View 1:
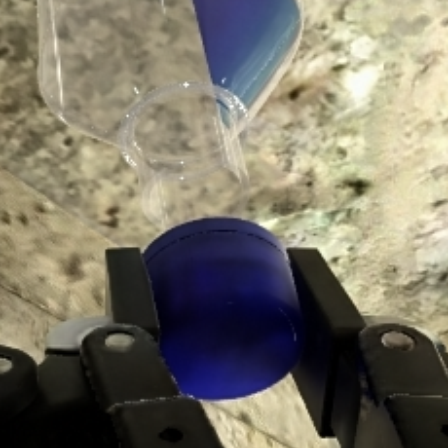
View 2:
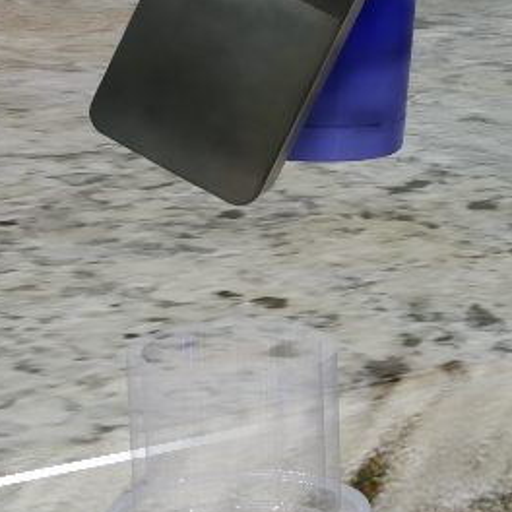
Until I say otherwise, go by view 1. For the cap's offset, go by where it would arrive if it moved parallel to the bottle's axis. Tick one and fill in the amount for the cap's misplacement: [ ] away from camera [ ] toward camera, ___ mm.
Toward camera, 5.5 mm
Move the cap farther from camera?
Yes
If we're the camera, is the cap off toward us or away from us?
toward us
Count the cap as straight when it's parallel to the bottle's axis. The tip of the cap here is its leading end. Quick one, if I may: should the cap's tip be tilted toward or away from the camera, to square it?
Toward
